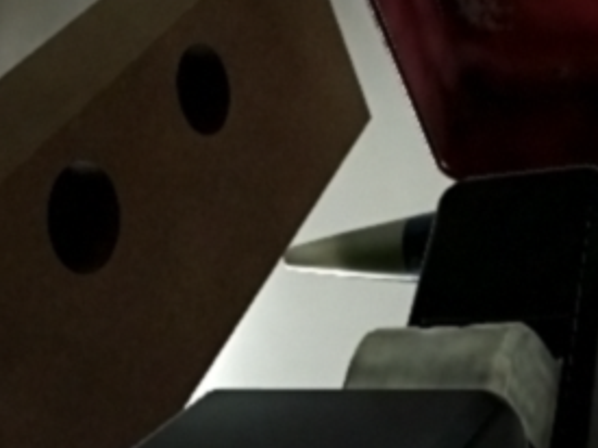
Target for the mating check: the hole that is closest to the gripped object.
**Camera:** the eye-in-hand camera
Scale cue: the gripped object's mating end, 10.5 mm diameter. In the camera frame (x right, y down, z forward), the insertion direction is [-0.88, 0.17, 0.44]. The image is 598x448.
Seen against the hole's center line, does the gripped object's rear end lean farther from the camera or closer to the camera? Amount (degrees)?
Farther, 0.1 deg
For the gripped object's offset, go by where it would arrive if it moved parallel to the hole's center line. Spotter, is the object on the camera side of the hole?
No
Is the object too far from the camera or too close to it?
Too far from the camera, by 4.8 mm.
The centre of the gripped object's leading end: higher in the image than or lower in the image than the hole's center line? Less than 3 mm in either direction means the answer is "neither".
Lower
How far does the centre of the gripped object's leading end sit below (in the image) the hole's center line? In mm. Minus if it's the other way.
+7.9
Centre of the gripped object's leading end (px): (287, 258)
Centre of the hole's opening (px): (85, 217)
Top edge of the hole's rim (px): (83, 160)
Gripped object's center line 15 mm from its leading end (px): (387, 251)
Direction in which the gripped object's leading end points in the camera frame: [-0.88, 0.17, 0.44]
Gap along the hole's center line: 30.3 mm
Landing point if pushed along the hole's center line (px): (108, 271)
